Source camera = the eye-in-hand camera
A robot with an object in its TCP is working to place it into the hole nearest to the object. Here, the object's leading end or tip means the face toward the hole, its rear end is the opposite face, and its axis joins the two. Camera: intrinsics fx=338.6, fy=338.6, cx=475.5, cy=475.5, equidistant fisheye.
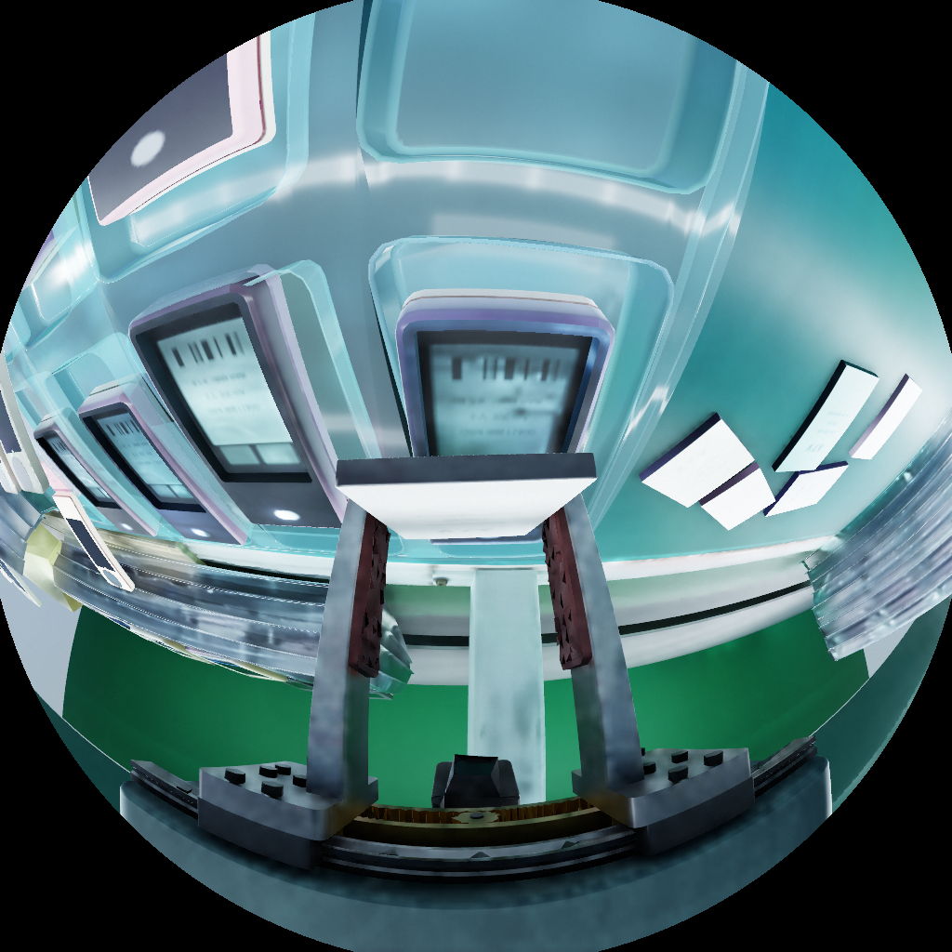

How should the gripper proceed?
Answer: Tilt the object's rear end 21° toward the camera, pivoting on its leading end. Move the object 10.2 mm right. Then slide it straight in.
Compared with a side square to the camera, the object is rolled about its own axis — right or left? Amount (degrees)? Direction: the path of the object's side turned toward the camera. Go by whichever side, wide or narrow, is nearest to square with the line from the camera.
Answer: 1° right
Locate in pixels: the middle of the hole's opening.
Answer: x=499, y=438
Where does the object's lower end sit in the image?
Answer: x=465, y=503
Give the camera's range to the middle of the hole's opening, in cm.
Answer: 9.8 cm
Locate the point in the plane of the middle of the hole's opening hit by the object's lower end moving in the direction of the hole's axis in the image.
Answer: x=464, y=440
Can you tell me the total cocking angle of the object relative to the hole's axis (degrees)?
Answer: 21
